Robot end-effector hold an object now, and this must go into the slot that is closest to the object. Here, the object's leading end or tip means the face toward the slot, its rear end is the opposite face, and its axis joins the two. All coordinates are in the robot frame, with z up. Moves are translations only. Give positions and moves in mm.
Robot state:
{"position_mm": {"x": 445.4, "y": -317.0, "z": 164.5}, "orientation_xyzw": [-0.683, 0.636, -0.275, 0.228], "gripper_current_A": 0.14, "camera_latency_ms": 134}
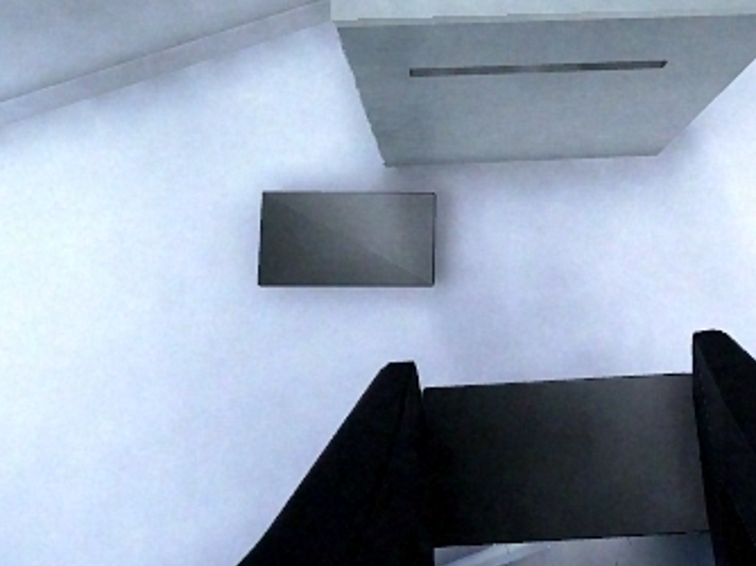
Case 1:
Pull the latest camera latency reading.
134 ms
